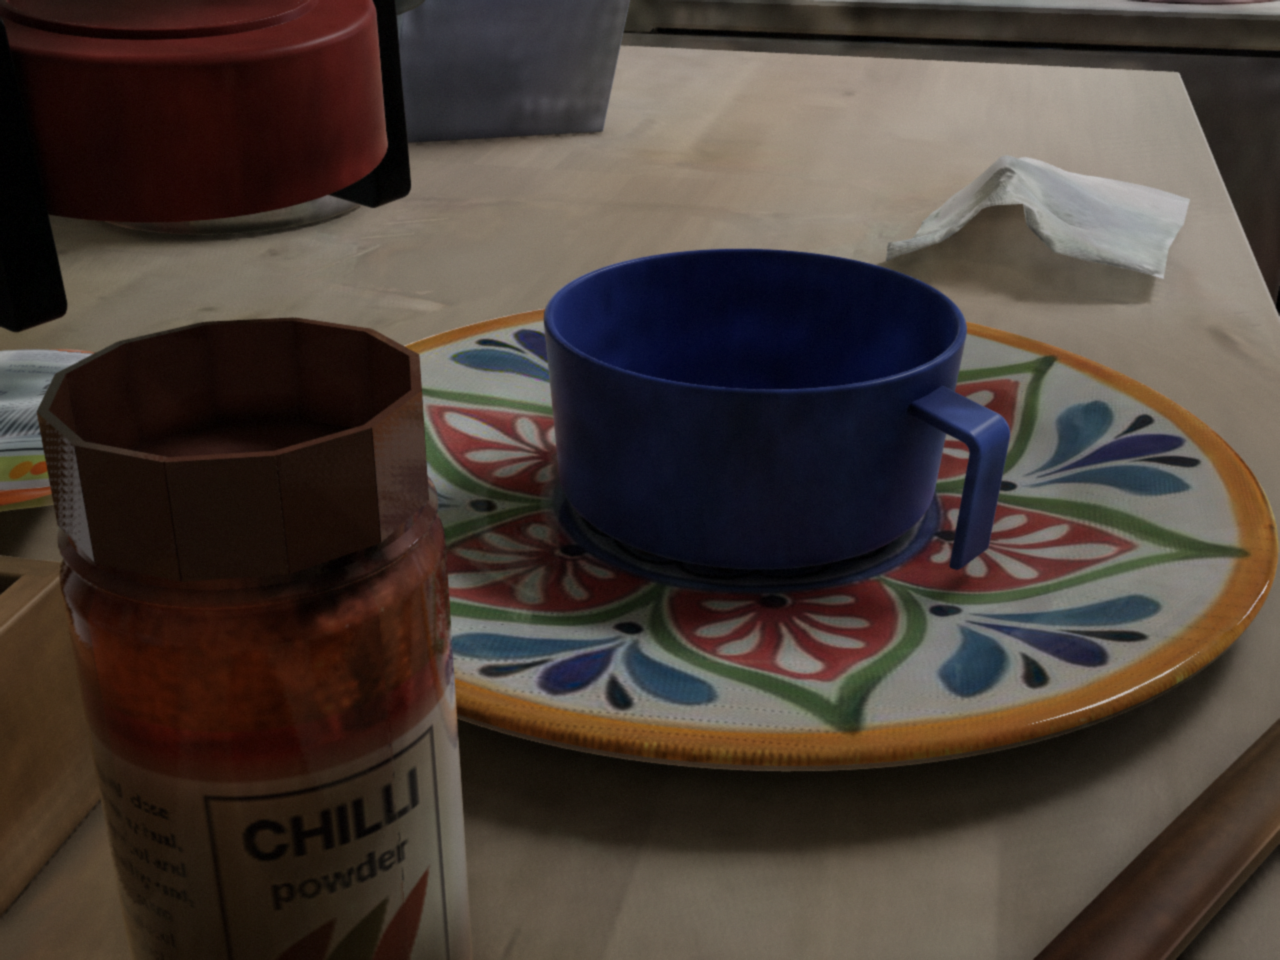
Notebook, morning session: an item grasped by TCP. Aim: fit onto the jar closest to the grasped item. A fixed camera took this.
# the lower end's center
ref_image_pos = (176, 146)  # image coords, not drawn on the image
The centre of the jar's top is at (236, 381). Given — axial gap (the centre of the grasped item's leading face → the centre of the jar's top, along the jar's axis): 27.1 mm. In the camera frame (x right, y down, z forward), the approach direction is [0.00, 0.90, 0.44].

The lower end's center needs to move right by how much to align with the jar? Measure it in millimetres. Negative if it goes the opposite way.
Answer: +3.9

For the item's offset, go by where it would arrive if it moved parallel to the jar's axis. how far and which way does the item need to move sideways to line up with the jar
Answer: 3.9 mm right

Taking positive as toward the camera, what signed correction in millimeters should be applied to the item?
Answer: +19.3 mm

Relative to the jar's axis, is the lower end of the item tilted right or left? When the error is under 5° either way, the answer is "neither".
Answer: neither

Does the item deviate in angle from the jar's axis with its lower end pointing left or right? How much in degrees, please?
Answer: left, 1°

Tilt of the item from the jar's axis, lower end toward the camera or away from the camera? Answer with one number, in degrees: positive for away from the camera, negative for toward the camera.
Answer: +5

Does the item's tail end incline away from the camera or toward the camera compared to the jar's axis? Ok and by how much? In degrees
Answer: toward, 5°
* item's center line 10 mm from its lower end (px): (168, 73)
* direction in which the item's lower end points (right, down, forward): [-0.05, 0.86, 0.51]
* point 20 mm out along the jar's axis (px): (218, 235)
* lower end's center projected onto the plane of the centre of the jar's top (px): (201, 334)
